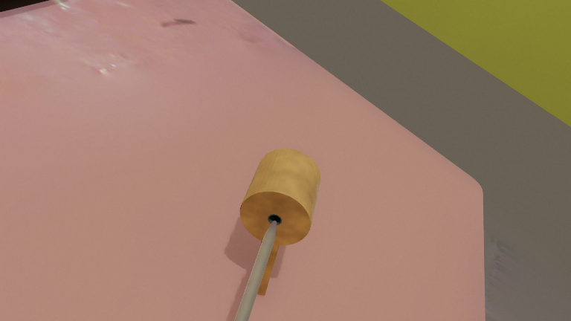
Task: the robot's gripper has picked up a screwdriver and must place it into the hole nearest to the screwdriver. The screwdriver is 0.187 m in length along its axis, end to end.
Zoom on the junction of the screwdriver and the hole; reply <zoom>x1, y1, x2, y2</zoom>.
<zoom>230, 180, 330, 280</zoom>
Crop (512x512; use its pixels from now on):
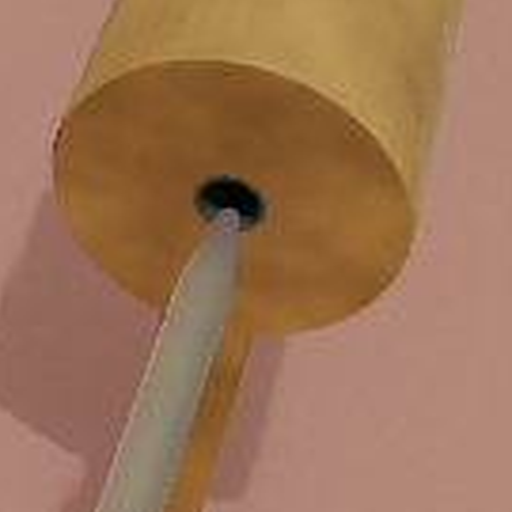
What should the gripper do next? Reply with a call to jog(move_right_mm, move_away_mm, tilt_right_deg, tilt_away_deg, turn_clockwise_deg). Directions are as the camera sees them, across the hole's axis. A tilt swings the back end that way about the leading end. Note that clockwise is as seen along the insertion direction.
jog(-0.3, 2.3, 1, -2, 0)
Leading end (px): [229, 215]
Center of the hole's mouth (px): [229, 203]
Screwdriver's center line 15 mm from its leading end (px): [179, 363]
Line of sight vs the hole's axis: 45°
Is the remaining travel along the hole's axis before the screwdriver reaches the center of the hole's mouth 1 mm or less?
No
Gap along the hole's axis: 3.5 mm
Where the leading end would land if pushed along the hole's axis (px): [239, 185]
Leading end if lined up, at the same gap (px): [219, 234]
